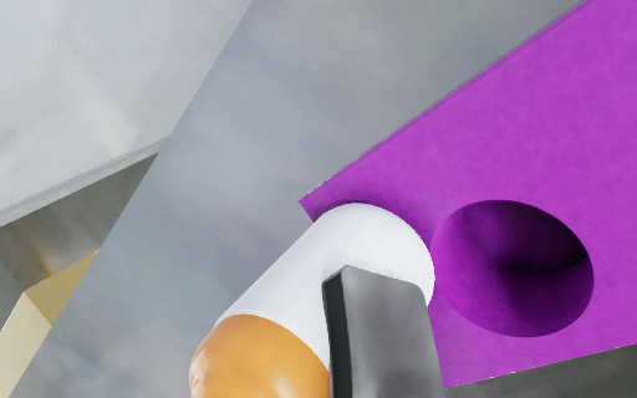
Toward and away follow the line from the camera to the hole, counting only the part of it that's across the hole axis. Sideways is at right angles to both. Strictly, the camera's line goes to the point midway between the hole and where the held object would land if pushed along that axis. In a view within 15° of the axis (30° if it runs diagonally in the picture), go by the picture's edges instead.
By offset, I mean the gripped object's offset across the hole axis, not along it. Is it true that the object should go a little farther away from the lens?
No
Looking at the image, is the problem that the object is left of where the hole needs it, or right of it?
It's left of it.
